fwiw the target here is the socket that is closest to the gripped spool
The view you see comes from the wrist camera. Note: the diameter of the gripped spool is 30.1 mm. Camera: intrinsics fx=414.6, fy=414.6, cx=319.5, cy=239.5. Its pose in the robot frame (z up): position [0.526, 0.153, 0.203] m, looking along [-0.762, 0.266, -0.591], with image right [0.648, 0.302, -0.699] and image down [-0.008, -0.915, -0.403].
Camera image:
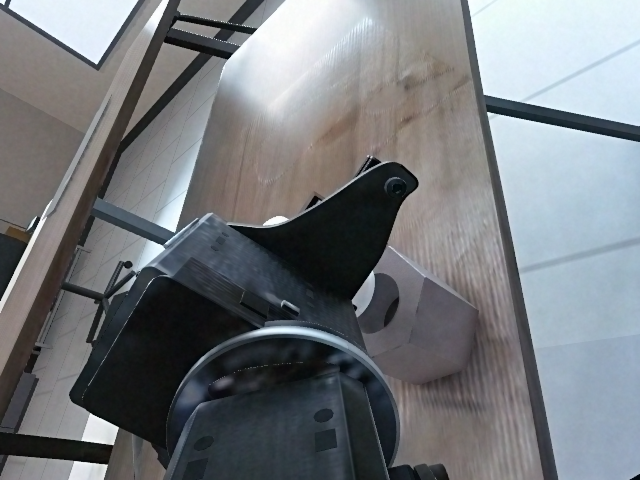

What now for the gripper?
Move the gripped spool 2.3 mm away from the camera. Then guide it straight in.

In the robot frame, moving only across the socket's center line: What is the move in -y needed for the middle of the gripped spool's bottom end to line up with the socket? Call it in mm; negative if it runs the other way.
-0.4

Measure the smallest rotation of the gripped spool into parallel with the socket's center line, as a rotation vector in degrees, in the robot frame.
[-1, 1, 0]

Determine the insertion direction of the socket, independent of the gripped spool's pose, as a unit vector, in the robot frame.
[0.00, 0.00, -1.00]

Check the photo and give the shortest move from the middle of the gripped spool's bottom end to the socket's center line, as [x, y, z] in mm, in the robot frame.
[-2.3, 0.4, 0.0]

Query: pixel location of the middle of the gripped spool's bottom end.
[349, 290]

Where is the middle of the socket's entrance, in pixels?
[373, 302]

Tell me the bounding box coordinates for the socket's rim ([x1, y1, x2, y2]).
[349, 273, 399, 333]

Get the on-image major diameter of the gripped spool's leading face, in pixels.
66 px

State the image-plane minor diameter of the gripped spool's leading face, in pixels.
45 px

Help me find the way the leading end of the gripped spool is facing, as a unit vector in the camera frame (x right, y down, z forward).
[0.71, 0.39, 0.59]

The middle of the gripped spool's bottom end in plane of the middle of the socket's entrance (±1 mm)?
No

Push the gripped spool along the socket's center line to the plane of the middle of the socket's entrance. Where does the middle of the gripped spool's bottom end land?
[376, 303]

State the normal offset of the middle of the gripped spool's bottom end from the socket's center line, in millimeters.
2.3 mm
